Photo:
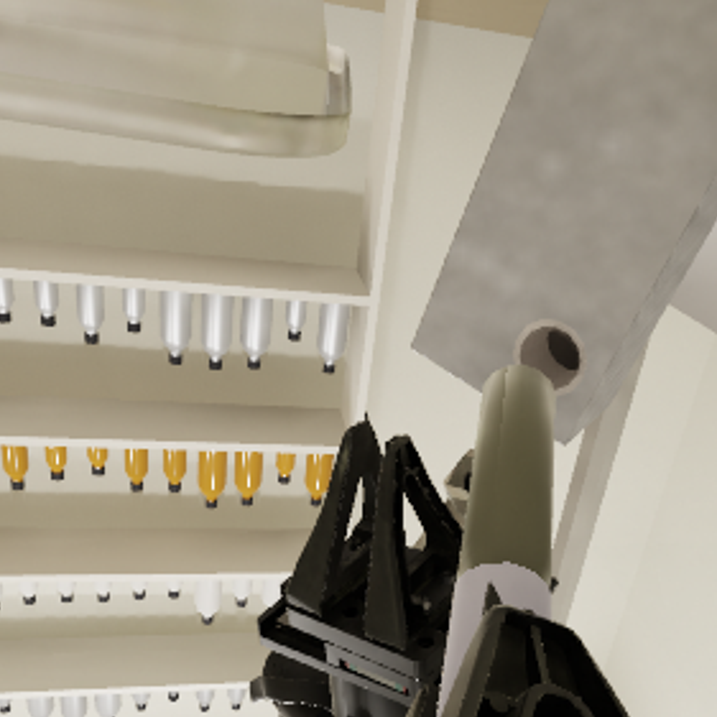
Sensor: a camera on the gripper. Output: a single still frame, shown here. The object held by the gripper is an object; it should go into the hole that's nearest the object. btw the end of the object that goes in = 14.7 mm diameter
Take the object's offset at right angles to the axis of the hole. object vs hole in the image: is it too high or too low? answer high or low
high
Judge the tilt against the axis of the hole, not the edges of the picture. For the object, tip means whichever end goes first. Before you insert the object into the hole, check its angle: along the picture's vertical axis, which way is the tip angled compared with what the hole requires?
Up
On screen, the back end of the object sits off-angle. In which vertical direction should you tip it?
Up
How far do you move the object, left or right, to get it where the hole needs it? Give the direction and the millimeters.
7.4 mm left
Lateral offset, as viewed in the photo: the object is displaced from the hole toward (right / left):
Right
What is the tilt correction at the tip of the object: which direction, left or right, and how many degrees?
Right, 21°
